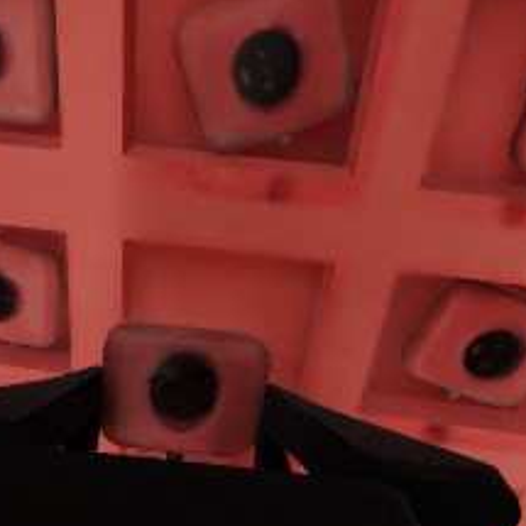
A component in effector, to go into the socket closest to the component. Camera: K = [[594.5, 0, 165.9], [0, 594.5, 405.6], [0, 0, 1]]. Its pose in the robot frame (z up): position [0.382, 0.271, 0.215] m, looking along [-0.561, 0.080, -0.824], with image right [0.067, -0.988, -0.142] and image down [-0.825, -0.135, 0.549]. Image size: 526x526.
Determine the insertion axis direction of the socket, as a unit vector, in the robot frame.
[0.00, 0.00, -1.00]

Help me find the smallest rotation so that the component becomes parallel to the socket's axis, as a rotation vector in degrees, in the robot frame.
[-5, -3, 0]

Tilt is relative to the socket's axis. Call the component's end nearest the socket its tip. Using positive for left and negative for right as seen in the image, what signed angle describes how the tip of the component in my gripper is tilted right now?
5°

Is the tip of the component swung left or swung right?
It's swung left.

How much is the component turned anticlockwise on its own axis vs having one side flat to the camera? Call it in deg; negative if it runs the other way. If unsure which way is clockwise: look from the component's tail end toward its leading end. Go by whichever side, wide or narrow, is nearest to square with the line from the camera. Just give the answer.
-4

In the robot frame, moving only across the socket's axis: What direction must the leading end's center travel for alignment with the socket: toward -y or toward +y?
-y

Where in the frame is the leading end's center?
(183, 384)

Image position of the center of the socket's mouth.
(219, 326)

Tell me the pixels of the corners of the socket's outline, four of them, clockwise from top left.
(122, 237), (339, 262), (305, 405), (118, 380)

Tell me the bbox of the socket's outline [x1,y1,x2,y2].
[118, 237, 339, 405]

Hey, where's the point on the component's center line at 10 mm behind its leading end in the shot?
(182, 404)

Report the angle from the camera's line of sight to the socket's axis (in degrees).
26 degrees

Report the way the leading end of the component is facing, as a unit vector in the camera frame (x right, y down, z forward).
[0.05, -0.51, 0.86]

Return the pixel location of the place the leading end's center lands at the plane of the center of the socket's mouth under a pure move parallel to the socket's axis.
(196, 325)

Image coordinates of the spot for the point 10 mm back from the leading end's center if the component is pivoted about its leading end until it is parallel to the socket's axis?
(178, 405)

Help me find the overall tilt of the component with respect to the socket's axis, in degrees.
6 degrees
